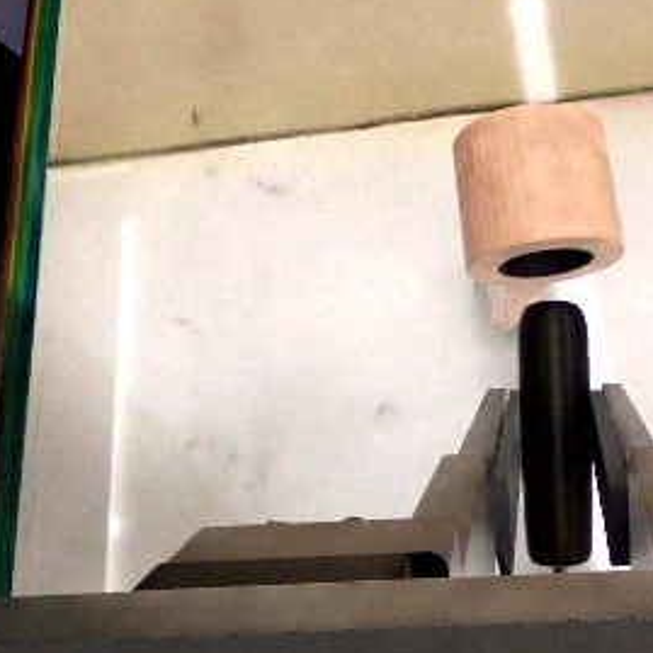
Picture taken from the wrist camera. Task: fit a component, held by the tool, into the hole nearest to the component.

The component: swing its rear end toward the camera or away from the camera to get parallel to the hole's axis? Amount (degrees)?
Toward, 1 deg

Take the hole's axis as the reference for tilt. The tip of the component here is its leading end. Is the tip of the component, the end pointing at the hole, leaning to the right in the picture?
Yes

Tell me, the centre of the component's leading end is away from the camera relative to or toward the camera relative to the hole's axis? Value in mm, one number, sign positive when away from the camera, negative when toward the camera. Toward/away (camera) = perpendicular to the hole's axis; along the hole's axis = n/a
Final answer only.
0
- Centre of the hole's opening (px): (546, 264)
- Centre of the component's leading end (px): (551, 304)
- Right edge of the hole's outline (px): (591, 257)
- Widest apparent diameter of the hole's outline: 91 px
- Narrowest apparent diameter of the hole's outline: 25 px
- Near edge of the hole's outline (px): (544, 250)
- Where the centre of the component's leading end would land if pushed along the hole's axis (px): (546, 264)
